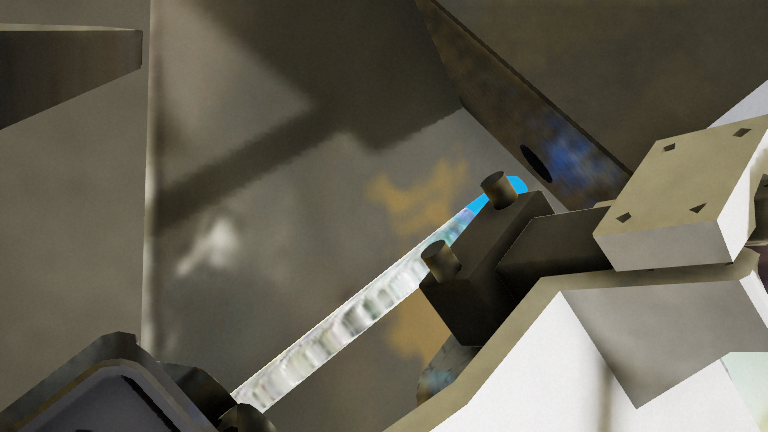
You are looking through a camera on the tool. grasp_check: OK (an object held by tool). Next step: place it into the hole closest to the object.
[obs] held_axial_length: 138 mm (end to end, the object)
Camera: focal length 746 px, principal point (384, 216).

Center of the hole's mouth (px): (536, 163)
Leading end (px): (520, 183)
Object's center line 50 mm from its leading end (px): (364, 309)
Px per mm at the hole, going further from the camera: 0.8
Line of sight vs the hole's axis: 78.2°
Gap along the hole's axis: 7 mm
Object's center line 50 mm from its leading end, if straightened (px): (364, 308)
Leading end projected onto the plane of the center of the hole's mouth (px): (541, 167)

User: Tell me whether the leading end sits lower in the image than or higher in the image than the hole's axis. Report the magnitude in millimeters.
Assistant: Lower, 2 mm

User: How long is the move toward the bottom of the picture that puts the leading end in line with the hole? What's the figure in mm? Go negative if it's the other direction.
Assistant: -2

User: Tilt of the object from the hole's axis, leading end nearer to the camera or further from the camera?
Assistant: Further

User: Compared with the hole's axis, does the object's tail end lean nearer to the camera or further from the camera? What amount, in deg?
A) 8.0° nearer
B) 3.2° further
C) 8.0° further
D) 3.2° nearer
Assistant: A

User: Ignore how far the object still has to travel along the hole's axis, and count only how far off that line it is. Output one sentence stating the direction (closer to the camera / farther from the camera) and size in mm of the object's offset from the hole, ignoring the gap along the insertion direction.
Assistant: The object is 3 mm closer to the camera.
